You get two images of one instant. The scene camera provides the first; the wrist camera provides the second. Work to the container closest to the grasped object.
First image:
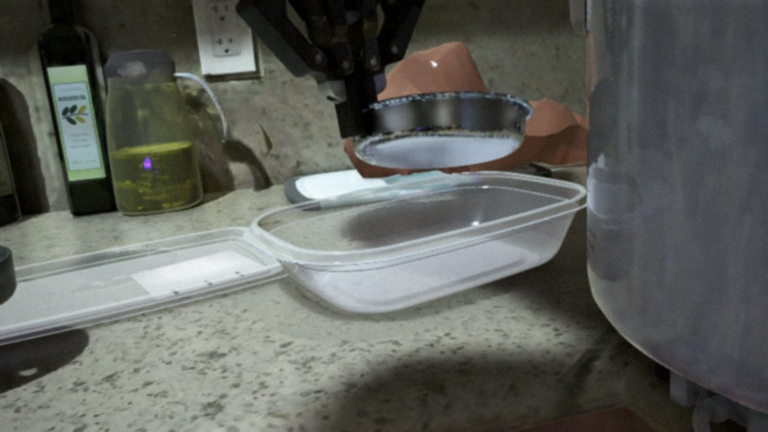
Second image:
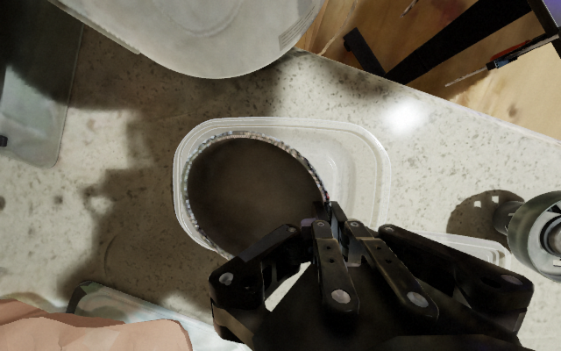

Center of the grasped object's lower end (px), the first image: [438, 156]
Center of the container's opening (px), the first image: [422, 204]
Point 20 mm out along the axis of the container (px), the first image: [420, 177]
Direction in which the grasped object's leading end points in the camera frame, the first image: [0.05, 0.99, -0.09]
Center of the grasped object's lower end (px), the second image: [260, 196]
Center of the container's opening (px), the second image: [278, 191]
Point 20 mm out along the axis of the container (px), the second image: [277, 195]
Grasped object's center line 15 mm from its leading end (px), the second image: [254, 204]
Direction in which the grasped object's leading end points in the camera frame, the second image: [0.25, -0.38, 0.89]
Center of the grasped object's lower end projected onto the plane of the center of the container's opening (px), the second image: [265, 189]
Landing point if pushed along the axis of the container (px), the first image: [441, 201]
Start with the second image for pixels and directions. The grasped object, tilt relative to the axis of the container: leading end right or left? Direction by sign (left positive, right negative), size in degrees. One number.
-12
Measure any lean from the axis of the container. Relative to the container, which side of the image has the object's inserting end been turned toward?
Right
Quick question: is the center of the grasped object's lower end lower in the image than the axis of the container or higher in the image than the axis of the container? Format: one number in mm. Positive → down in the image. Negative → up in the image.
-2.5
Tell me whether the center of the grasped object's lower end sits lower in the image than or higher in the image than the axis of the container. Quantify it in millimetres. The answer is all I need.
2.5 mm higher
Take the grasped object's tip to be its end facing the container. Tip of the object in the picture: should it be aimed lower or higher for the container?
lower
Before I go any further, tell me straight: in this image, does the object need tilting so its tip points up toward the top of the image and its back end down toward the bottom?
No
